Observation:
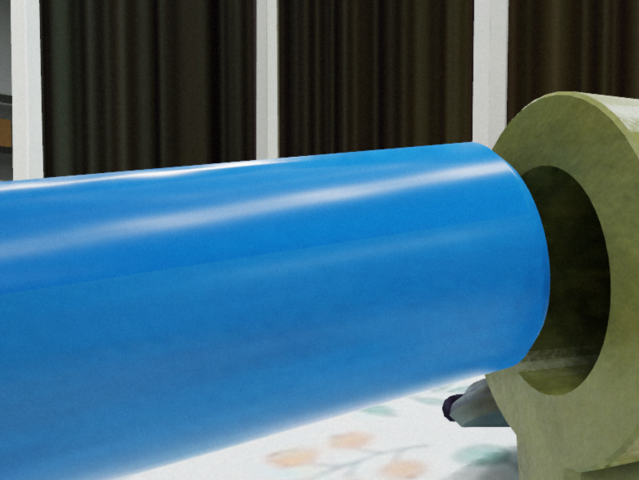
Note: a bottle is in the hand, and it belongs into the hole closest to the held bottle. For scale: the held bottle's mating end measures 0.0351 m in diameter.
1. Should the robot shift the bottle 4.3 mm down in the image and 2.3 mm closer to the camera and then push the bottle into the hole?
No. Swing the bottle's back end 8° up in the image, pivoting on its leading end. Then make that move, and slide it straight in.
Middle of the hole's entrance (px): (540, 279)
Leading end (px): (494, 253)
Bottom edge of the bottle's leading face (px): (510, 357)
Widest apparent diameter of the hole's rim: 230 px
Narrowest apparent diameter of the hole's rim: 119 px
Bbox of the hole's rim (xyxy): [490, 165, 610, 395]
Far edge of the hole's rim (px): (490, 278)
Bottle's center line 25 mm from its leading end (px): (336, 282)
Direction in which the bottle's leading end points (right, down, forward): [0.89, -0.15, 0.44]
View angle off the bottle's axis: 63°
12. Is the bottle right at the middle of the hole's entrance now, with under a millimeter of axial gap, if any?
No
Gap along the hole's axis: 6.8 mm
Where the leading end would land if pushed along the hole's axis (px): (531, 252)
